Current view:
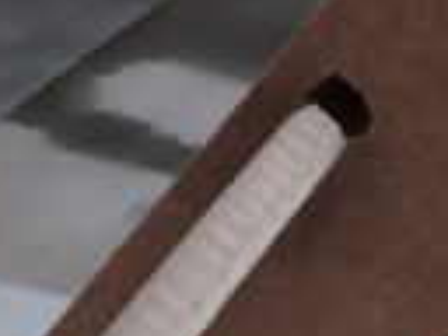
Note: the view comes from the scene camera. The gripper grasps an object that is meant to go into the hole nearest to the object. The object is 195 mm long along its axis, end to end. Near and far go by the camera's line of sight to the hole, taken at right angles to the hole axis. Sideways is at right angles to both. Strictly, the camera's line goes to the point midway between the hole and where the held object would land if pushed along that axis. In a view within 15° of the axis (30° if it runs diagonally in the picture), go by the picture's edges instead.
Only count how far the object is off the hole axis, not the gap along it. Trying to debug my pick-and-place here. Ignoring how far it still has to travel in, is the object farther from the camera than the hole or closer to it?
Farther

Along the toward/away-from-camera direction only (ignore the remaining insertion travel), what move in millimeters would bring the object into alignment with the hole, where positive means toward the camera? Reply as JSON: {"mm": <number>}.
{"mm": 3}
